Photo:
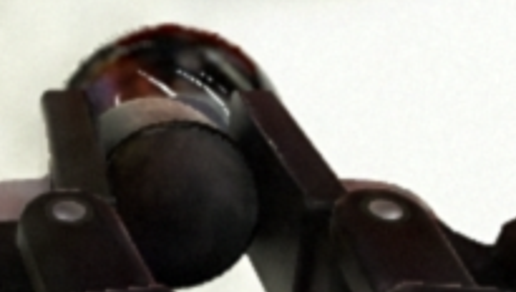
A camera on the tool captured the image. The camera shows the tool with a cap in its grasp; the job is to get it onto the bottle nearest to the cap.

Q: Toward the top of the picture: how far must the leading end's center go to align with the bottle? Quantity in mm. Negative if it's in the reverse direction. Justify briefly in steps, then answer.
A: Leading end at [150, 174], bottle at [178, 150]
Gap along the axis ≈ 38.1 mm
Pushed straight on, it lands at [144, 161]
Its miss has a component of 11.4 px toward the bottom of the picture
Scale that way ≈ 4.9 px/mm
Offset = 11.4 / 4.9 = 2.3 mm
So: 2.3

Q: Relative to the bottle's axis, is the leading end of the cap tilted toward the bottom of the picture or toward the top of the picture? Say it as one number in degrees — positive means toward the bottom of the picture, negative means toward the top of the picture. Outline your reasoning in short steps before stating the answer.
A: Leading end at [150, 174]
20 mm back along its center line: [176, 207]
If it were straight, that would be at [154, 184]
The difference has a component of 23.6 px toward the bottom of the picture
At about 6.8 px/mm, that's 23.6 / 6.8 = 3.5 mm
Its rear end leans asin(3.5 / 20) = 10° that way, so its leading end points toward the top of the picture
So: -10

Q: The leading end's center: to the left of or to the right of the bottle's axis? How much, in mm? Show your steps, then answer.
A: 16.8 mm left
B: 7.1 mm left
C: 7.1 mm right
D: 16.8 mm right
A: Leading end at [150, 174], bottle at [178, 150]
Gap along the axis ≈ 38.1 mm
Pushed straight on, it lands at [144, 161]
Its miss has a component of 34.9 px to the left
Scale that way ≈ 4.92 px/mm
Offset = 34.9 / 4.92 = 7.1 mm
So: B

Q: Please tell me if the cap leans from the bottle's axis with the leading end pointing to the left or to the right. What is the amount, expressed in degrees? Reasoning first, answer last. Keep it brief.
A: Leading end at [150, 174]
20 mm back along its center line: [176, 207]
If it were straight, that would be at [154, 184]
The difference has a component of 21.9 px to the right
At about 6.79 px/mm, that's 21.9 / 6.79 = 3.2 mm
Its rear end leans asin(3.2 / 20) = 9° that way, so its leading end points to the left
So: 9 deg left

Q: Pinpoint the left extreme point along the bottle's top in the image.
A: [124, 149]

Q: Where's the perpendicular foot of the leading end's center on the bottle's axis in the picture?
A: [192, 161]
